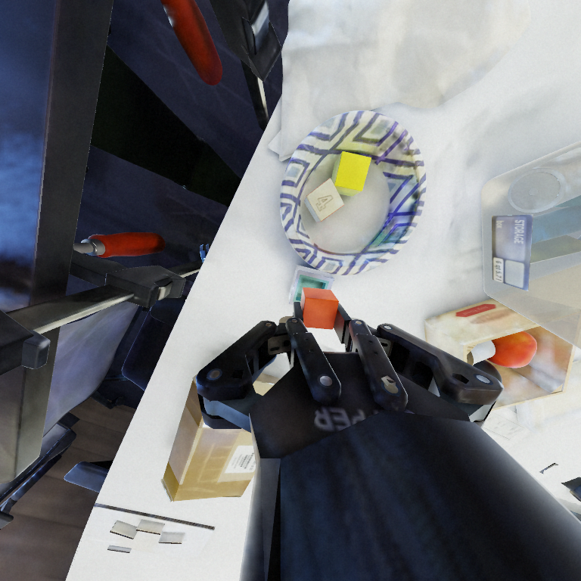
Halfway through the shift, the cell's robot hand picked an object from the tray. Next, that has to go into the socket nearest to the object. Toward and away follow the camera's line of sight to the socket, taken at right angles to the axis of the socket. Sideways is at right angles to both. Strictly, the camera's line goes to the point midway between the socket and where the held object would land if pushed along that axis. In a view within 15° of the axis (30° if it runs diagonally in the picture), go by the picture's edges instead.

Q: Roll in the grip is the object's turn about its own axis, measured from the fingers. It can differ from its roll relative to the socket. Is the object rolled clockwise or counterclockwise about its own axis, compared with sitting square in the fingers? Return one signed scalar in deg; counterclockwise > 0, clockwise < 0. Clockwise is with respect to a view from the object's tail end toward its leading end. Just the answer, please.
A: -4
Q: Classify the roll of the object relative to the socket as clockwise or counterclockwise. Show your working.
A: Across its leading end, its midline runs from (300, 299) to (328, 302)
Matched to the socket, that would run from (301, 298) to (328, 304)
So it's rolled about 8° counterclockwise
=> Counterclockwise
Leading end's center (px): (314, 301)
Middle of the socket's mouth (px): (310, 291)
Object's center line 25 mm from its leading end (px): (318, 311)
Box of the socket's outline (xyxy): [295, 277, 326, 305]
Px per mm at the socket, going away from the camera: 0.8
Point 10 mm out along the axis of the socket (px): (311, 294)
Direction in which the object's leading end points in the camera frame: [-0.01, -0.32, 0.95]
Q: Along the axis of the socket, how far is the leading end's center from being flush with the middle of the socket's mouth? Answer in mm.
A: Unclear from this far: probably 19 to 41 mm. A closer look would help.
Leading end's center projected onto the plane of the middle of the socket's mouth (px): (311, 291)
